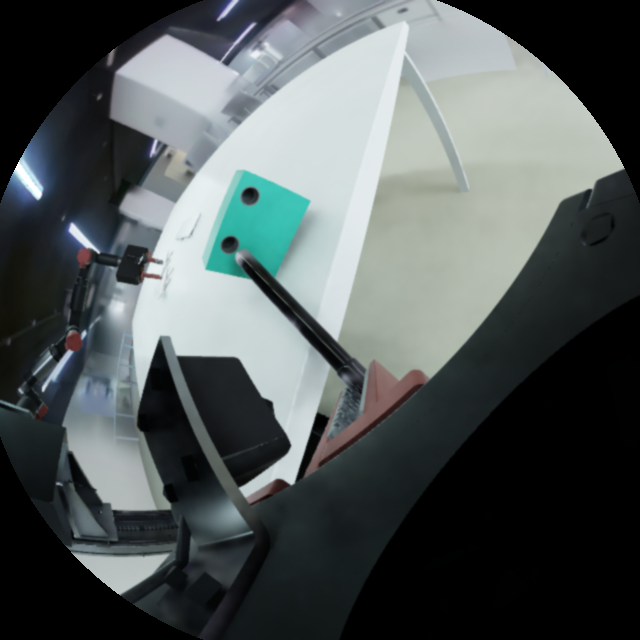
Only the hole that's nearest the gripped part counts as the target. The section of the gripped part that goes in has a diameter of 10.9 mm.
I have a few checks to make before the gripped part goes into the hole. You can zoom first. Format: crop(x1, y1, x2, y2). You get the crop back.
crop(200, 220, 300, 320)
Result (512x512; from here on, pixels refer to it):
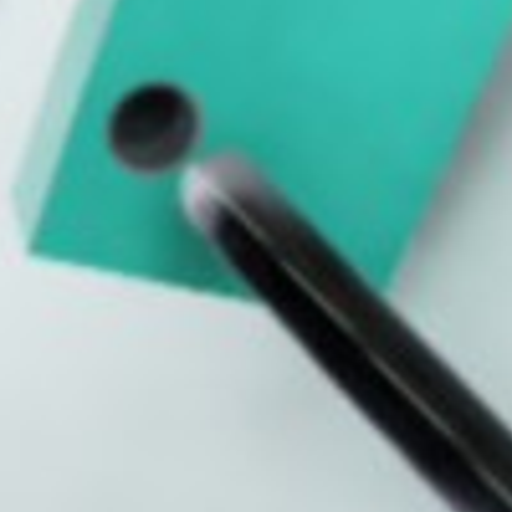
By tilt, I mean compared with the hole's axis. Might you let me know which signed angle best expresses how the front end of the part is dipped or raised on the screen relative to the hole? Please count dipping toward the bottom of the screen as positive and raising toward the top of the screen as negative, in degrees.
-20°
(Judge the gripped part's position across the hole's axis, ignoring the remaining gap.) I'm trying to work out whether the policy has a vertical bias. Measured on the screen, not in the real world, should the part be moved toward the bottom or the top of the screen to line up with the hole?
Top
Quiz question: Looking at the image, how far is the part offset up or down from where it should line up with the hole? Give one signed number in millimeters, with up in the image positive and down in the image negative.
-4.9 mm
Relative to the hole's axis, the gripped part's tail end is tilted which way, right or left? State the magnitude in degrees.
right, 13°
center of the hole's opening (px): [153, 127]
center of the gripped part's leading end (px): [207, 177]
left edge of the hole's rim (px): [111, 139]
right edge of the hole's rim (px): [195, 116]
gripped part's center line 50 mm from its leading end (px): [444, 432]
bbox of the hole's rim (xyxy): [110, 85, 195, 169]
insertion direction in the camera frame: [-0.52, -0.55, 0.66]
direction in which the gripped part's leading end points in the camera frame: [-0.67, -0.68, 0.29]
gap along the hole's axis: 10.6 mm
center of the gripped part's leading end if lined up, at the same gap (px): [170, 151]
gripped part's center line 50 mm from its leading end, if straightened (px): [337, 351]
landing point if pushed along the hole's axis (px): [189, 152]
